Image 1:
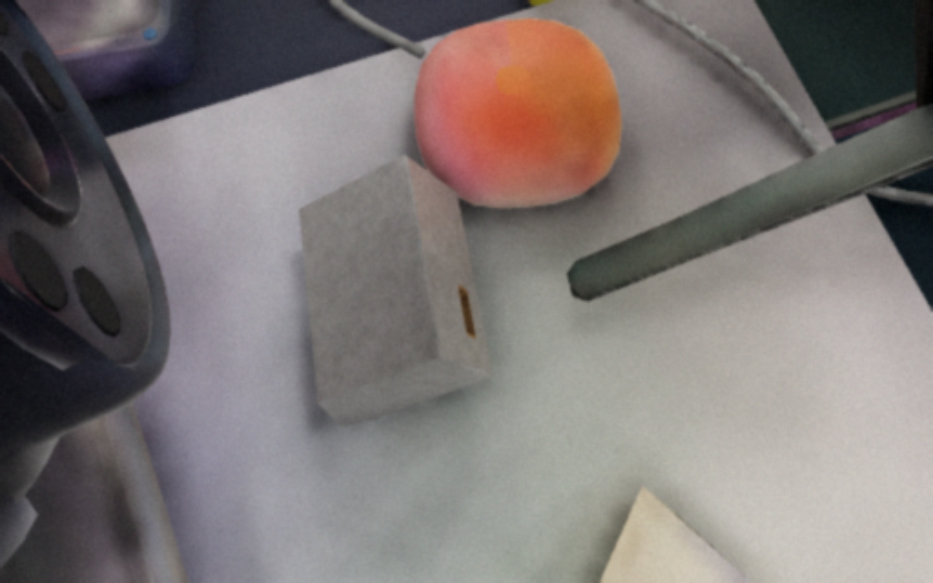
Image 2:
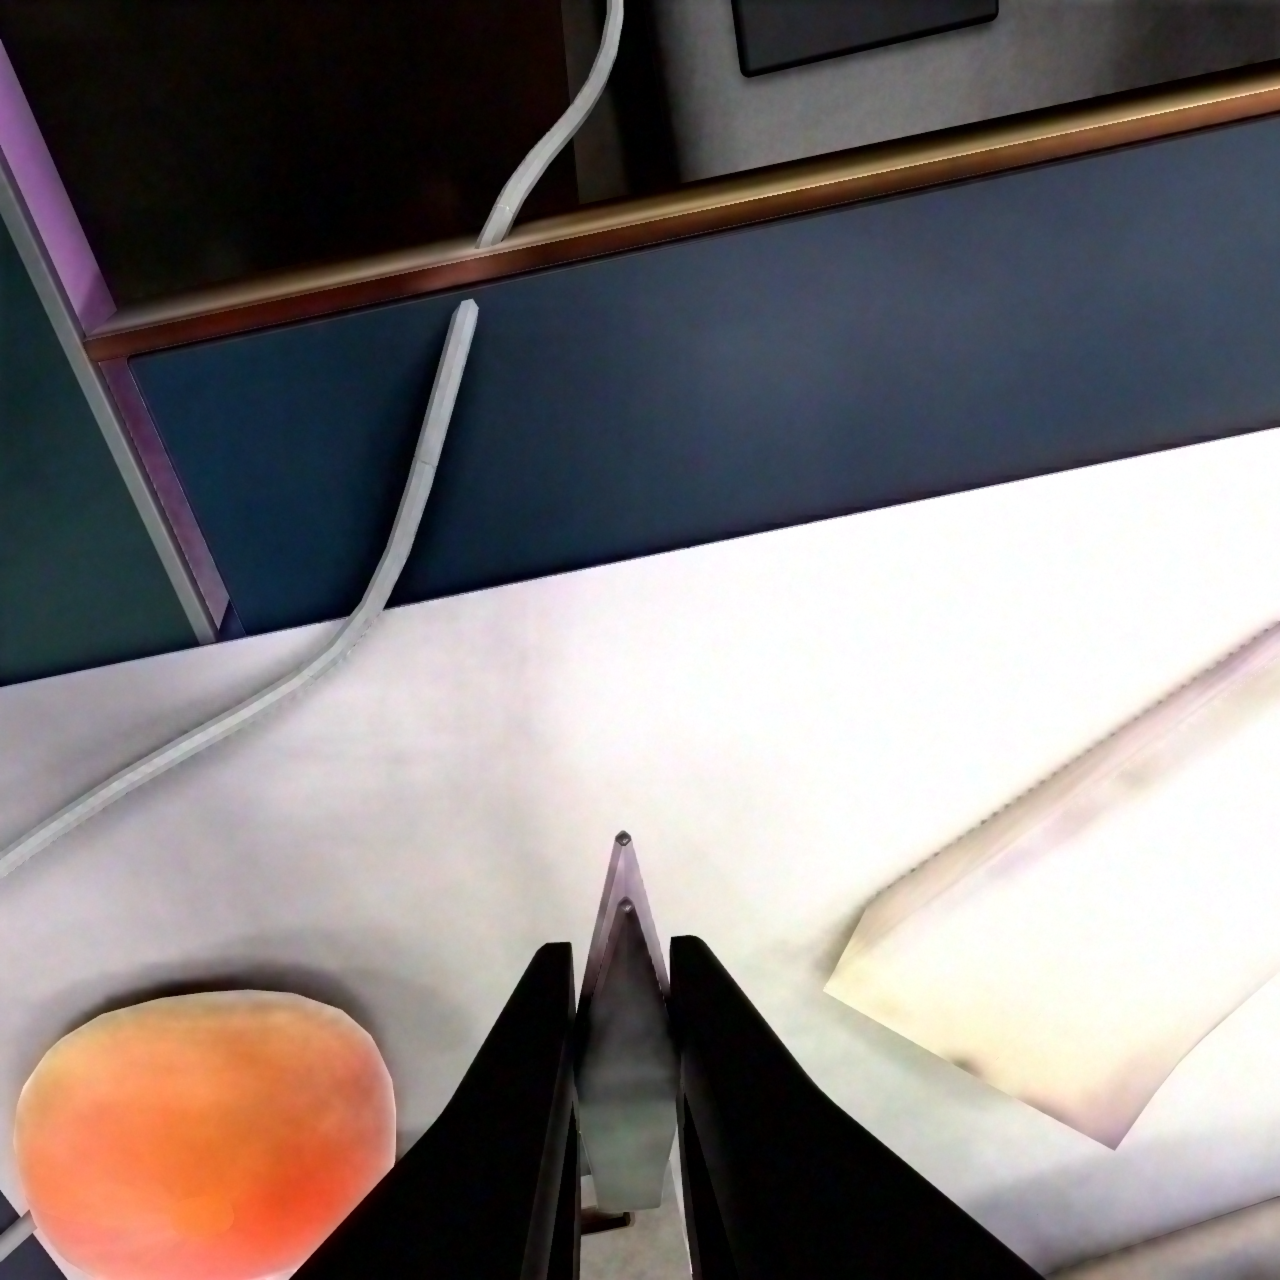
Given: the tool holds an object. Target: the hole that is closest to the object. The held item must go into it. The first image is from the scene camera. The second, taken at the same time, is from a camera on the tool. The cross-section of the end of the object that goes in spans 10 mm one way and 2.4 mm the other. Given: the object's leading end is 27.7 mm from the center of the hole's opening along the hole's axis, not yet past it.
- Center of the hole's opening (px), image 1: (466, 311)
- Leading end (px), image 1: (571, 285)
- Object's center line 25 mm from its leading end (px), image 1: (679, 239)
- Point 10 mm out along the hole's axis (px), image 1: (502, 297)
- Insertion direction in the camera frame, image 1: [-0.84, 0.35, 0.41]
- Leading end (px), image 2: (629, 1204)
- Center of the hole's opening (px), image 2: (597, 1219)
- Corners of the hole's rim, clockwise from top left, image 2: (563, 1212), (627, 1200), (631, 1225), (566, 1238)
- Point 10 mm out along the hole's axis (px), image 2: (597, 1210)
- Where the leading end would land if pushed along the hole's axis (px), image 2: (625, 1229)
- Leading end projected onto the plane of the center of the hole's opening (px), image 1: (464, 327)
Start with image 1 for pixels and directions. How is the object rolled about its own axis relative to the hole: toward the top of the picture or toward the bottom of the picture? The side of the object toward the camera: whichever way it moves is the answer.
Up
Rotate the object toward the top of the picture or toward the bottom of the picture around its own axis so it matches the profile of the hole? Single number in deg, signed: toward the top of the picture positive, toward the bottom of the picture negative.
-7.4
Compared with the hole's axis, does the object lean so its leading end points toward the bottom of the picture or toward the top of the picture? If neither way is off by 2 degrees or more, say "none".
none
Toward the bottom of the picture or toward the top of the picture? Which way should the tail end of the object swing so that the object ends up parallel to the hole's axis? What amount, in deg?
1.5 degrees down
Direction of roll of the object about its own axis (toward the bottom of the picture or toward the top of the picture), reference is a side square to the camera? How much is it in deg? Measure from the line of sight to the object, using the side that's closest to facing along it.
31.7 degrees up
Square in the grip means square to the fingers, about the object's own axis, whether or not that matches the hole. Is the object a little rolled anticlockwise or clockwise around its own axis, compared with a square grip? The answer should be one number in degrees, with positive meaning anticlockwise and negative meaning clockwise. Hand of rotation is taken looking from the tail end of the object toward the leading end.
-0.6
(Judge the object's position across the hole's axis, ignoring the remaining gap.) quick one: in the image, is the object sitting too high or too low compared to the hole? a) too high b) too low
b
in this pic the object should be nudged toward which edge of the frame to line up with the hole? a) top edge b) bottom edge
a
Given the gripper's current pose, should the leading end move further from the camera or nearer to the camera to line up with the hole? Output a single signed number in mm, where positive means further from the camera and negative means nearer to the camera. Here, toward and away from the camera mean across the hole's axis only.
4.2
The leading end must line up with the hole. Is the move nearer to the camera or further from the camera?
Further
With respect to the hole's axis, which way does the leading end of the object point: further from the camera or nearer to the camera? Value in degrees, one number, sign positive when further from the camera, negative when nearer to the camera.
-0.8
